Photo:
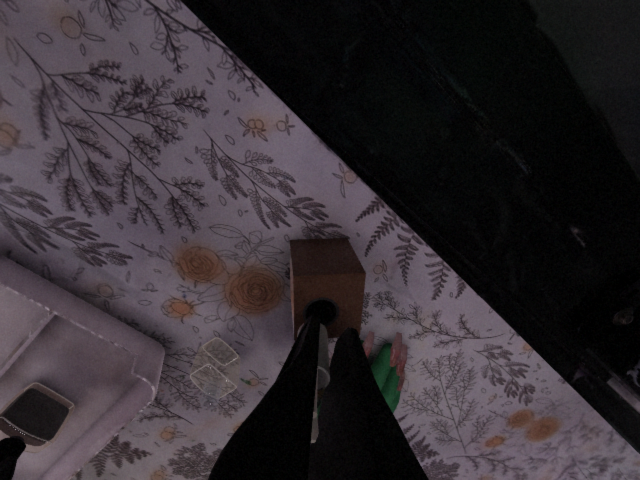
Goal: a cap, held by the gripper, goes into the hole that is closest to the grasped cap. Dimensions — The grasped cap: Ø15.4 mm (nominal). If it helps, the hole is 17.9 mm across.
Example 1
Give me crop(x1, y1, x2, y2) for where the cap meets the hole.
crop(260, 260, 360, 360)
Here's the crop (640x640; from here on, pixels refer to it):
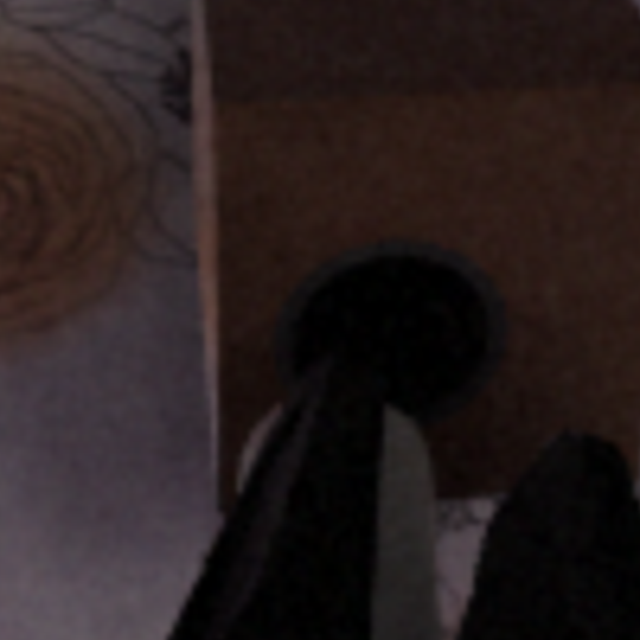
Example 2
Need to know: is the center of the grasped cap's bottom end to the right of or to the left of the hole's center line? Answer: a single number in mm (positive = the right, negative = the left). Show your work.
Leading end at (335, 463), hole at (391, 339)
Gap along the axis ≈ 15.8 mm
Pushed straight in, it lands at (316, 343)
Its miss has a component of 74.4 px to the left
Scale that way ≈ 11.24 px/mm
Offset = 74.4 / 11.24 = 6.6 mm
=> -6.6
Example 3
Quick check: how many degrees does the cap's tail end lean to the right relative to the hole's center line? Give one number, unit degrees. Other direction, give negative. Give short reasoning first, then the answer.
Leading end at (335, 463)
10 mm back along its center line: (335, 550)
If it were straight, that would be at (349, 550)
The difference has a component of 13.7 px to the left
At about 13.03 px/mm, that's 13.7 / 13.03 = 1.1 mm
Its tail end leans asin(1.1 / 10) = 6° that way, so its leading end points to the right
=> -6
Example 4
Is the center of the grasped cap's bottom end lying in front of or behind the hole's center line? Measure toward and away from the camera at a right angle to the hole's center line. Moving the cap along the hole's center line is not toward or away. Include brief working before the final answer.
Leading end at (335, 463), hole at (391, 339)
Gap along the axis ≈ 15.8 mm
Pushed straight in, it lands at (316, 343)
Its miss has a component of 11.2 px toward the viewer
Scale that way ≈ 9.11 px/mm
Offset = 11.2 / 9.11 = 1.2 mm
=> In front
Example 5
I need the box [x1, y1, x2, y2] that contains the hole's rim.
[291, 255, 489, 420]
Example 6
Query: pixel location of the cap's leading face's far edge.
(350, 537)
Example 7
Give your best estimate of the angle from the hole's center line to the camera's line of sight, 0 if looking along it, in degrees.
38 degrees
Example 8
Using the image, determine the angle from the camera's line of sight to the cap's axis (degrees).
40 degrees
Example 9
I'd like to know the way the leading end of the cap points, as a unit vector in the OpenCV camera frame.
[-0.02, -0.39, 0.92]
